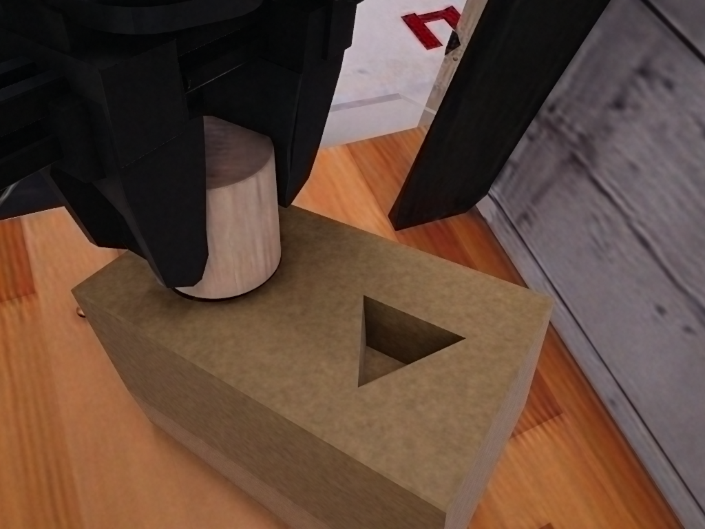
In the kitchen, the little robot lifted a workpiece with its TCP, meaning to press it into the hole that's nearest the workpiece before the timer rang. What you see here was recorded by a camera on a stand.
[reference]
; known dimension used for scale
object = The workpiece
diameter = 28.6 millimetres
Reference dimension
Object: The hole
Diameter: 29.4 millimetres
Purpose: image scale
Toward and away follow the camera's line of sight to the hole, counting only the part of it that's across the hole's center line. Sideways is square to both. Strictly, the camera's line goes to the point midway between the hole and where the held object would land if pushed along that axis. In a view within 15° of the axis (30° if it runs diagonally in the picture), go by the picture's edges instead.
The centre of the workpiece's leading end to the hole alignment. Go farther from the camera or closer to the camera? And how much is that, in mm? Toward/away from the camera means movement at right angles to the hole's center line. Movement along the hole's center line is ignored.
farther, 2.9 mm
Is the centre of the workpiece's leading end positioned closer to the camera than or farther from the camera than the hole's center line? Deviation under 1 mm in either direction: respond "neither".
closer
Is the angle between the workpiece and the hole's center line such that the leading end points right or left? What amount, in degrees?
left, 5 degrees
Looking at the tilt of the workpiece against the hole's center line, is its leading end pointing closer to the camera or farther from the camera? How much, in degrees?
farther, 4 degrees
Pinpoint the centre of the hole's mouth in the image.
(224, 260)
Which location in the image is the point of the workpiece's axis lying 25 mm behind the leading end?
(207, 170)
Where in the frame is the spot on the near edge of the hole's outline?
(235, 298)
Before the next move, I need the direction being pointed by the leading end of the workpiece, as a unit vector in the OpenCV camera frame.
[-0.05, 0.72, 0.69]
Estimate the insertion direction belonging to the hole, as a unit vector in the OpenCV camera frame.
[0.05, 0.75, 0.66]
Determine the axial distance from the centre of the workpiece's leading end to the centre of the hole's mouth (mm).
3.7 mm
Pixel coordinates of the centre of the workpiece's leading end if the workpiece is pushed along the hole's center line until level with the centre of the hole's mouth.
(225, 267)
